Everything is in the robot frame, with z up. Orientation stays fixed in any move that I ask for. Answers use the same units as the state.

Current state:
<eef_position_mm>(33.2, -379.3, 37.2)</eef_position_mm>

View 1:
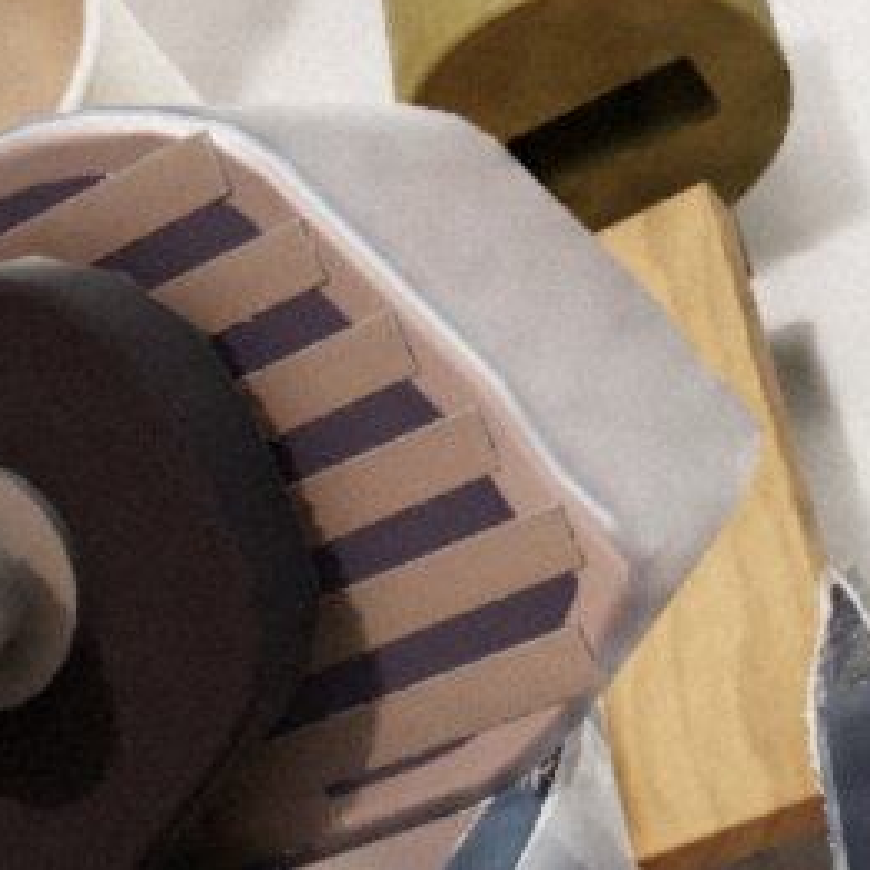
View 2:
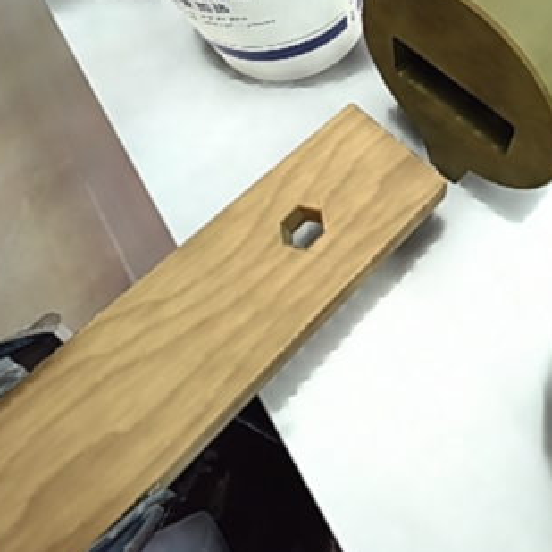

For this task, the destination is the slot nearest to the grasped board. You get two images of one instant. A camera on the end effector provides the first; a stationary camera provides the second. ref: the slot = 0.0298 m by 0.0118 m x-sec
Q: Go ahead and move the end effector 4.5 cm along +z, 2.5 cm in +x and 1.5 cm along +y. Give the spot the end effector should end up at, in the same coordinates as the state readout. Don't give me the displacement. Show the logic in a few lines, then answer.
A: Now at (33.2, -379.3, 37.2)
Move by (25.0, 15.0, 45.0)
x: 33.2 + 25.0 = 58.2
y: -379.3 + 15.0 = -364.3
z: 37.2 + 45.0 = 82.2
Final answer: (58.2, -364.3, 82.2)
